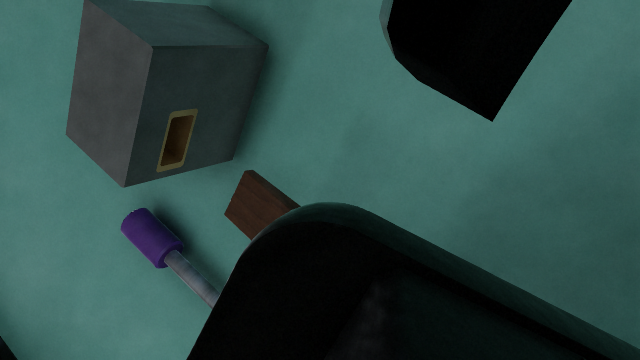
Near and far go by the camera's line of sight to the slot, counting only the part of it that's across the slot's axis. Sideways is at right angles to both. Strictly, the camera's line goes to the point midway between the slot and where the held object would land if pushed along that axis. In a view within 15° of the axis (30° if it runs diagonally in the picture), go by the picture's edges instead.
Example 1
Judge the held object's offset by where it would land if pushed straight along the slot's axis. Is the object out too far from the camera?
No
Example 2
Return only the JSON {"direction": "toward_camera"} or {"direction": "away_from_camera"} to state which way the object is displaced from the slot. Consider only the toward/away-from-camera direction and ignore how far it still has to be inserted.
{"direction": "toward_camera"}
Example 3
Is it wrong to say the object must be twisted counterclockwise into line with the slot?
No
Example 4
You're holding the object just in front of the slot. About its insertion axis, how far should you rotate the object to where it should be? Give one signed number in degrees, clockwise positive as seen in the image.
-8.7°
